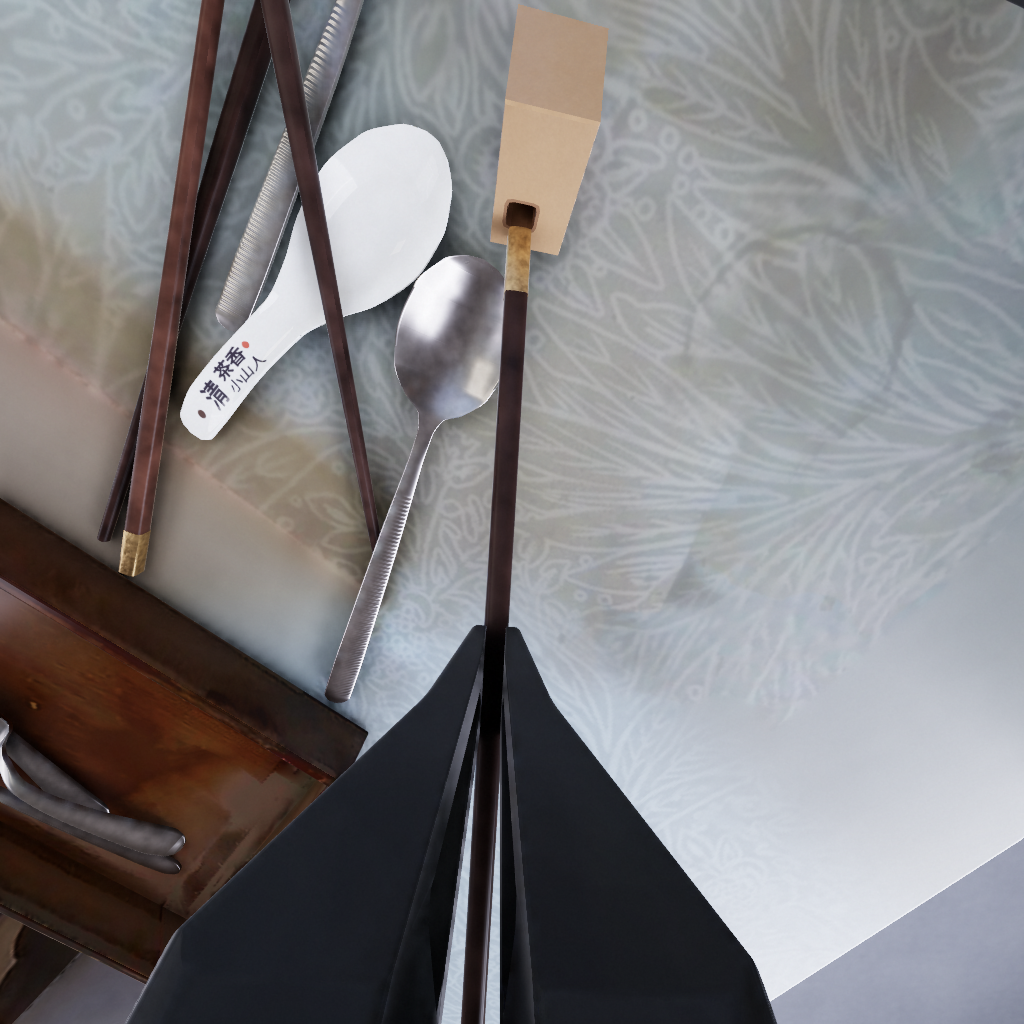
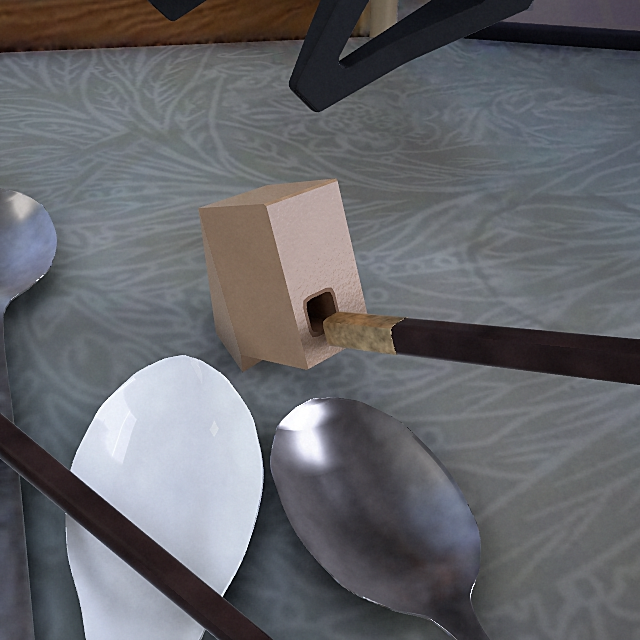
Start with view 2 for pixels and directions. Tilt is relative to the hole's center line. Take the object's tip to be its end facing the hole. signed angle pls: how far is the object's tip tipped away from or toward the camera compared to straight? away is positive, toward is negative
-3°
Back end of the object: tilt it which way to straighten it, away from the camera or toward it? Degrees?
Toward the camera, 3°
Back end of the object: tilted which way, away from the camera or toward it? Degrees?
Away from the camera, 3°
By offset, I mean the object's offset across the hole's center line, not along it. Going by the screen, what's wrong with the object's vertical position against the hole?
It's low
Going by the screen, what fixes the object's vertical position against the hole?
Bring it higher
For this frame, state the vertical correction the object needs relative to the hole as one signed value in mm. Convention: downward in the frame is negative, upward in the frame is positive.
+3.5 mm
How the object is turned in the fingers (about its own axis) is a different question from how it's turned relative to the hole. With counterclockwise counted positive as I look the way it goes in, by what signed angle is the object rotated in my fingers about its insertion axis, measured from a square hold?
-6°
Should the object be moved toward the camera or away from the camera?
toward the camera
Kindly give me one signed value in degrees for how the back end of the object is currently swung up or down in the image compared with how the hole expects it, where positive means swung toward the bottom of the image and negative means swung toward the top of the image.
-2°
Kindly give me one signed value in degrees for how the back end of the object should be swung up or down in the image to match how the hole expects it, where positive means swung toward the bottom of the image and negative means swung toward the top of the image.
+2°
